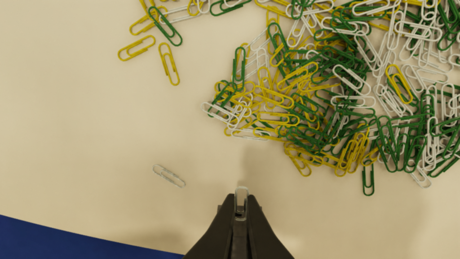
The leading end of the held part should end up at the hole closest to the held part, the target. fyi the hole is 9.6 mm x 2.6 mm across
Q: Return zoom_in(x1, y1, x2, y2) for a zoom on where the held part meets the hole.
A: zoom_in(200, 150, 300, 250)
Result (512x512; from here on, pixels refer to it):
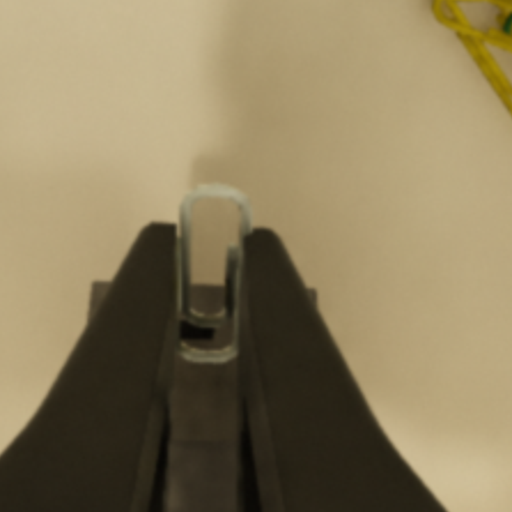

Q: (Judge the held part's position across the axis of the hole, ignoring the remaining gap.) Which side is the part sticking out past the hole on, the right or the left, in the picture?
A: right

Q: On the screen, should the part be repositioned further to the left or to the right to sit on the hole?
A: It should be repositioned further to the left.

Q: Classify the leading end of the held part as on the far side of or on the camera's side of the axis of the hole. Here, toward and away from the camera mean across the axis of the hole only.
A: Camera's side

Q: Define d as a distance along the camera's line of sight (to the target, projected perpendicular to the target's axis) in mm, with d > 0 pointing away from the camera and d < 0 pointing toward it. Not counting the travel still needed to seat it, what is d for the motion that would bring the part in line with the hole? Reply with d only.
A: 6.4

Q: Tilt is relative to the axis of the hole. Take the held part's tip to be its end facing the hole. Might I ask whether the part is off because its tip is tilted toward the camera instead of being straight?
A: No
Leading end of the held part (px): (205, 360)
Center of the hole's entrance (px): (173, 329)
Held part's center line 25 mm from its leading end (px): (209, 214)
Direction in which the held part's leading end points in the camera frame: [0.01, 0.81, 0.59]
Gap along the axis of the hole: 3.3 mm
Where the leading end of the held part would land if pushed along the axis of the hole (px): (205, 380)
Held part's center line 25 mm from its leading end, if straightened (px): (209, 194)
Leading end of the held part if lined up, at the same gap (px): (173, 310)
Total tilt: 6 deg
